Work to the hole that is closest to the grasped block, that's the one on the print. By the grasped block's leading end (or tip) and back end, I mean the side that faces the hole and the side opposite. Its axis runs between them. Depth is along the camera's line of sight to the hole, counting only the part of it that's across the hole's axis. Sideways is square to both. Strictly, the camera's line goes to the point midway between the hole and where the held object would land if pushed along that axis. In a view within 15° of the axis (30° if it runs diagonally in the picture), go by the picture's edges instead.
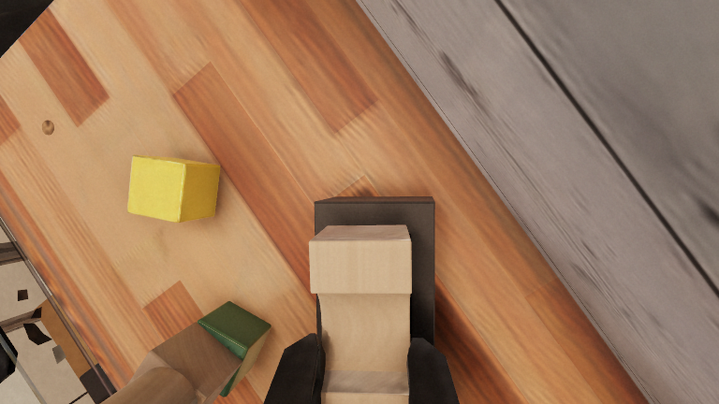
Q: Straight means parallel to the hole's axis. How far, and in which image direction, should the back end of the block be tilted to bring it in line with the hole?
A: 5° to the left
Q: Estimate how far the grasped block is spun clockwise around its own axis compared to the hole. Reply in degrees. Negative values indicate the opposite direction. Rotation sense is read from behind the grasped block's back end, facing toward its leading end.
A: -1
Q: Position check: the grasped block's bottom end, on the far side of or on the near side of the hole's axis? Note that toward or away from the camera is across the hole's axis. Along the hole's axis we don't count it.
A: near side
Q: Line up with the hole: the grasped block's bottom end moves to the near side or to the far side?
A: far side
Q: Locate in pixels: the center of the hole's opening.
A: (371, 310)
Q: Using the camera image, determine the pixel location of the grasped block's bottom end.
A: (368, 306)
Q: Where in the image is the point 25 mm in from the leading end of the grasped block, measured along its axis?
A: (362, 337)
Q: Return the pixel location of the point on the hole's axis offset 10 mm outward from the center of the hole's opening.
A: (367, 320)
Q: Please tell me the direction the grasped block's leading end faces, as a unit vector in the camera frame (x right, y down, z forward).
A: [0.09, -0.08, 0.99]
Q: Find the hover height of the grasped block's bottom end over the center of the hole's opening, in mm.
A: 13.7 mm
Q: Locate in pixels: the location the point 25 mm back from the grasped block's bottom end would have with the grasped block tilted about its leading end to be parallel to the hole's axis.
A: (355, 335)
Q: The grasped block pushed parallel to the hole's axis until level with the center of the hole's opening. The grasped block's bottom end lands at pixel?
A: (373, 294)
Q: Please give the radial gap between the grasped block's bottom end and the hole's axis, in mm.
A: 7.1 mm
